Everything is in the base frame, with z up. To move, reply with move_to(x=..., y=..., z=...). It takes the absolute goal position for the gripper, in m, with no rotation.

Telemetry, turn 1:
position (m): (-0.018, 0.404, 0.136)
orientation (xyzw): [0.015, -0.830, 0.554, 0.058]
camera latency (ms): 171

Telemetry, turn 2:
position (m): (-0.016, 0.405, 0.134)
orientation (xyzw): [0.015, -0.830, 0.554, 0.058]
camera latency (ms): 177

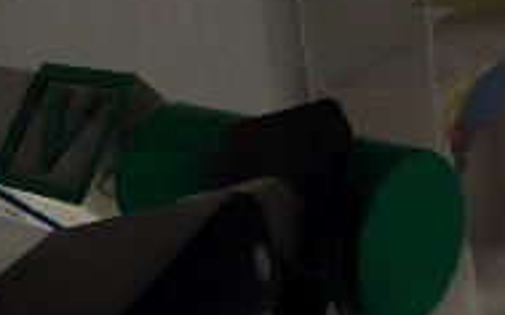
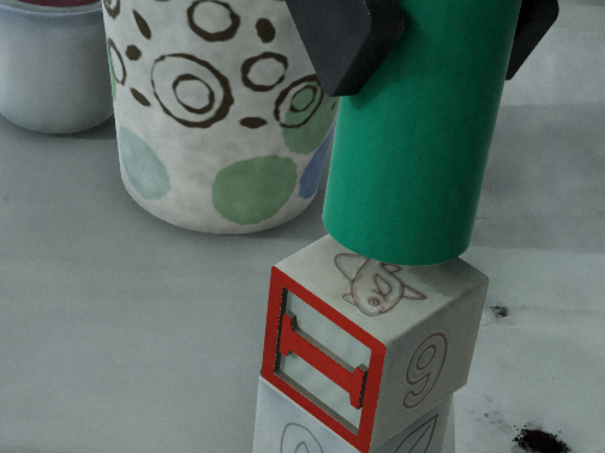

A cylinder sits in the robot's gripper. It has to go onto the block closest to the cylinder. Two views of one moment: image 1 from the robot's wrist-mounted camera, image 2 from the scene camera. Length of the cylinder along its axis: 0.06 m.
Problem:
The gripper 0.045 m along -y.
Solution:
move_to(x=-0.016, y=0.360, z=0.134)

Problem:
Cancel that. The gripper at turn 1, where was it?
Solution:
(-0.018, 0.404, 0.136)
